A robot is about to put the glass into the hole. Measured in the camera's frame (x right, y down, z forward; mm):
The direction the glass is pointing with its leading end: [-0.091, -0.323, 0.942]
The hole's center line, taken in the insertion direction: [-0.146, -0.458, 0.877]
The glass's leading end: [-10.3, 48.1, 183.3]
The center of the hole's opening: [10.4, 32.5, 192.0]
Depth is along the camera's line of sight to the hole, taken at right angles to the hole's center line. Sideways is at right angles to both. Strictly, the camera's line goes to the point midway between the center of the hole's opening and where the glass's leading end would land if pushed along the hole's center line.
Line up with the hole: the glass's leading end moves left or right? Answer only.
right

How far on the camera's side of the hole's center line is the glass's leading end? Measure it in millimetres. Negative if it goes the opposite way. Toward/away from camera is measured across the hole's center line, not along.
-6

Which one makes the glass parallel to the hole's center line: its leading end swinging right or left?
left

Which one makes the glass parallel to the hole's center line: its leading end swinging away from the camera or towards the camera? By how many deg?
9° towards
